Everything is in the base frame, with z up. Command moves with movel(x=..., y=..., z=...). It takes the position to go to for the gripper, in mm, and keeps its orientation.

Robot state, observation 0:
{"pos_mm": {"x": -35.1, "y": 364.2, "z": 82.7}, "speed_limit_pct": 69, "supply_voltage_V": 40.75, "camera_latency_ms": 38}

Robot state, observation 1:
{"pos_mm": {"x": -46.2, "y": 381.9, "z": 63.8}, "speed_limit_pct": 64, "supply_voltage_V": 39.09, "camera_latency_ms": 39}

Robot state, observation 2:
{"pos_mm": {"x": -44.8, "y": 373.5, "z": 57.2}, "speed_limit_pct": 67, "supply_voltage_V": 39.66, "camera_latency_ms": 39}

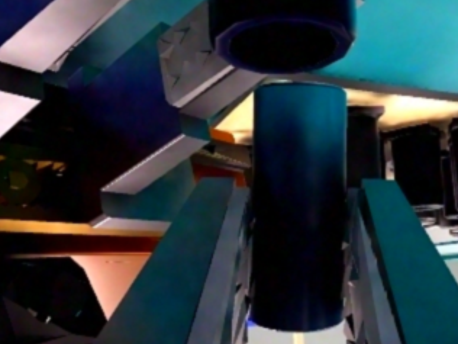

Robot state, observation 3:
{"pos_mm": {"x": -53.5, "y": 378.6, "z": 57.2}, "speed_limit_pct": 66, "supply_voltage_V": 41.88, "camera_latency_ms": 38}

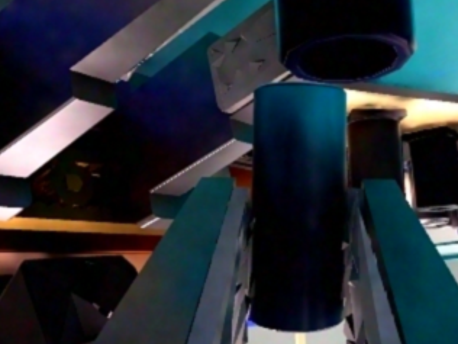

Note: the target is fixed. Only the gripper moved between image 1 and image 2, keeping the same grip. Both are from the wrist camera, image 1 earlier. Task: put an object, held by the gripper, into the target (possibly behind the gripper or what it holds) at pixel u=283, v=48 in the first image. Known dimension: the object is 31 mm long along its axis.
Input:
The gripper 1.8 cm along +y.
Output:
movel(x=-53.5, y=396.6, z=57.2)
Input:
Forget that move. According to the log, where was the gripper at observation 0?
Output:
{"x": -35.1, "y": 364.2, "z": 82.7}
